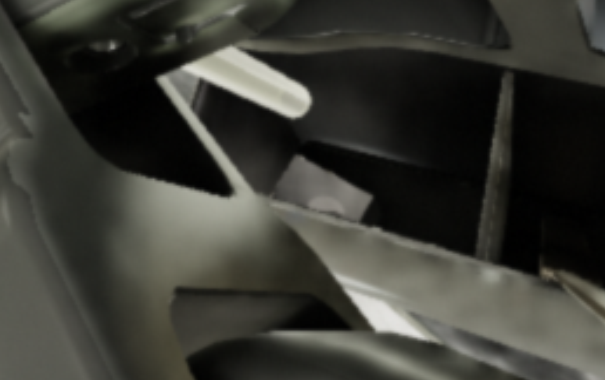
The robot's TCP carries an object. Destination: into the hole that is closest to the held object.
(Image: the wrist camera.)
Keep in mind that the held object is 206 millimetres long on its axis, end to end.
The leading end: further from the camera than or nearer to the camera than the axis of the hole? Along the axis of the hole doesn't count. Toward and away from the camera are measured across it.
Further
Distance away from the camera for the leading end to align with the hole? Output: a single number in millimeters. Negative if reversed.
-3
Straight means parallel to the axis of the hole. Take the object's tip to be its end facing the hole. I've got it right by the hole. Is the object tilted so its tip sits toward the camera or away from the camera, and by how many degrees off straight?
Tip away from the camera, 8°
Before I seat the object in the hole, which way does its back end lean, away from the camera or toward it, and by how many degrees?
Toward the camera, by 8 degrees.
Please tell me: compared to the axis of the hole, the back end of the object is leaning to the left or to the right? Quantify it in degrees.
13° left
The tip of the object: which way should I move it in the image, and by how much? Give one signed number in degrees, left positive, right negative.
13°
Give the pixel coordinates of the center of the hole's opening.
[324, 214]
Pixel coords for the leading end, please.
[293, 101]
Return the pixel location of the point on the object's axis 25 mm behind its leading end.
[263, 85]
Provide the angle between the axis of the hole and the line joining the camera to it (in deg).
17
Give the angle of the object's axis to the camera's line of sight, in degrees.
20
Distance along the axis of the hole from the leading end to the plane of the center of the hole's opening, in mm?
Hard to tell from this far: probably 77 to 111 mm. A closer look would settle it.
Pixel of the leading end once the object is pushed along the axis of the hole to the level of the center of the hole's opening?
[342, 195]
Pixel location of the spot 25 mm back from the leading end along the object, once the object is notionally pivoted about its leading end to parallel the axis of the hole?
[275, 65]
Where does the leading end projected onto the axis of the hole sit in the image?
[269, 124]
